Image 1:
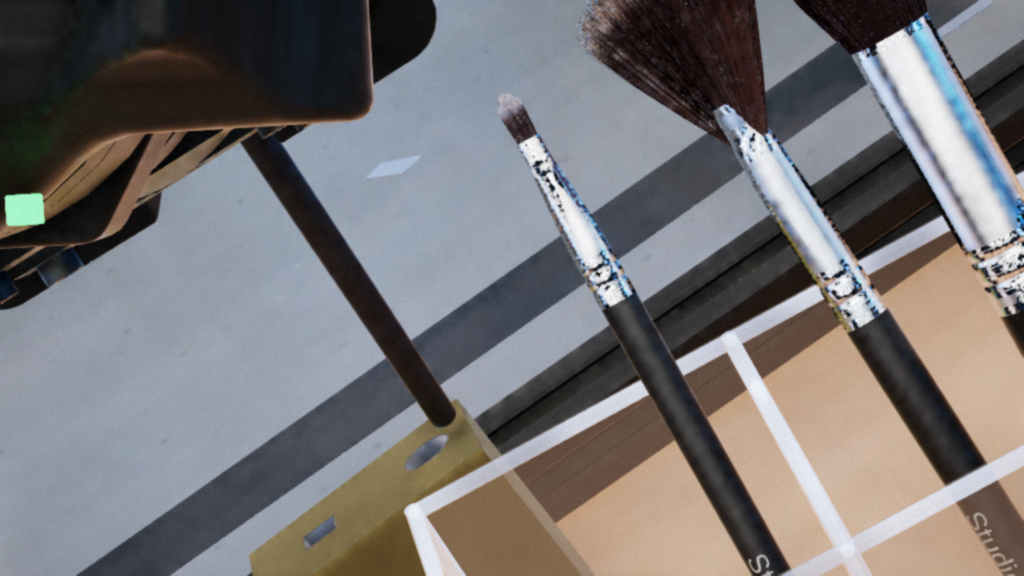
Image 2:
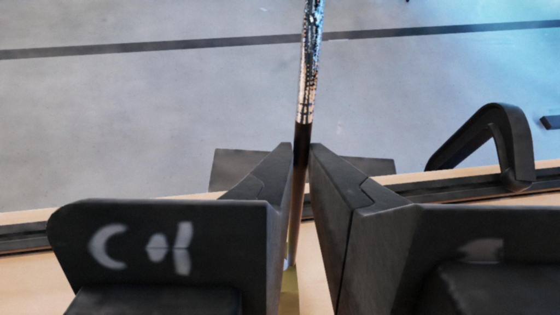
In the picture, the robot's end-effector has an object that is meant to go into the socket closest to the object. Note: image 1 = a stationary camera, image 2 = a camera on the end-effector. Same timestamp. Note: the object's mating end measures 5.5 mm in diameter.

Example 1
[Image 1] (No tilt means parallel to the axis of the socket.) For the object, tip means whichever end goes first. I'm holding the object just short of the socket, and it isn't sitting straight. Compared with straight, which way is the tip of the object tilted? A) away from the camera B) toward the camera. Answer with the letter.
A

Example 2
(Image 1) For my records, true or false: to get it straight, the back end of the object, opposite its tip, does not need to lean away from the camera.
False

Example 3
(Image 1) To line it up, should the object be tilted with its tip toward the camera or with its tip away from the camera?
Tilt it 2° with its tip toward the camera.

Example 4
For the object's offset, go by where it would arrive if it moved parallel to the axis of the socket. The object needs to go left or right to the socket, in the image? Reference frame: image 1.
Left

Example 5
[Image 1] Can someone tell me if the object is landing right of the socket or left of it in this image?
It's landing right of it.

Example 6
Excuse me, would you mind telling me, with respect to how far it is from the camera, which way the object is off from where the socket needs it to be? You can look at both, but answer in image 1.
Too near the camera

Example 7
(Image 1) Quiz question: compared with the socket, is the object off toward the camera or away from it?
Toward it

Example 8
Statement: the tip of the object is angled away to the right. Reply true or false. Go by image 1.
false
